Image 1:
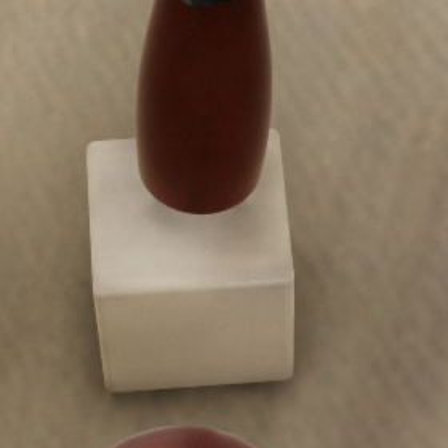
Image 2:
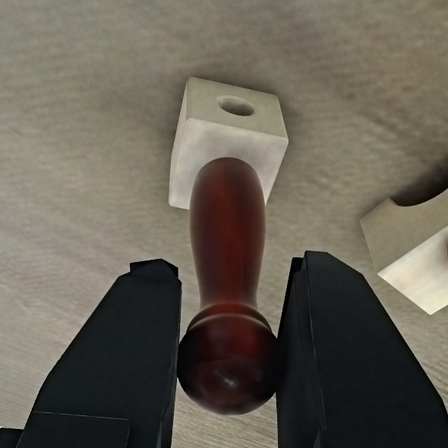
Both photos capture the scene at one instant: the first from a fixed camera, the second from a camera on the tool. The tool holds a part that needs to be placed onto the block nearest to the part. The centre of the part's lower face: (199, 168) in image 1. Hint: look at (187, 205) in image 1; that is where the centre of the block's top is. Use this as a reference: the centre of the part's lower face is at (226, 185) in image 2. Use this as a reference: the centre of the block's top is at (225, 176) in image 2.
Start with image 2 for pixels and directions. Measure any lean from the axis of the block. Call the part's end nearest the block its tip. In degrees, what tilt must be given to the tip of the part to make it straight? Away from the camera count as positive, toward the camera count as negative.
-4°
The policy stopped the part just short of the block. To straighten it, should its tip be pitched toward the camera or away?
Its tip should be pitched toward the camera.
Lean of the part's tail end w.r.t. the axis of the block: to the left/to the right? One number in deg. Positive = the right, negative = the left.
0
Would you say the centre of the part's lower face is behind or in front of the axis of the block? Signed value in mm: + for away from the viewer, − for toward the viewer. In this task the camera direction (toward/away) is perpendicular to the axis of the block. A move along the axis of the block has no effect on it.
-2.1
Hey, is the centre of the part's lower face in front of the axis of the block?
Yes
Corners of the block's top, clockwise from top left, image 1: (85, 137), (278, 123), (294, 277), (92, 291)
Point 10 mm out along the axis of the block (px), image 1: (184, 164)
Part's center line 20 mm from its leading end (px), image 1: (205, 76)
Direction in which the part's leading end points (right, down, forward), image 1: [0.00, 0.57, 0.82]
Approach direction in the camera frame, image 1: [0.07, 0.55, 0.83]
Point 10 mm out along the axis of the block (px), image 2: (225, 196)
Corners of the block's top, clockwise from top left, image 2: (186, 119), (290, 141), (259, 225), (167, 207)
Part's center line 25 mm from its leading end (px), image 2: (227, 238)
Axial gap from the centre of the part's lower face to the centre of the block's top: 8.3 mm
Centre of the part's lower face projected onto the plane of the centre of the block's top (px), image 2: (226, 169)
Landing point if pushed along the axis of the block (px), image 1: (201, 203)
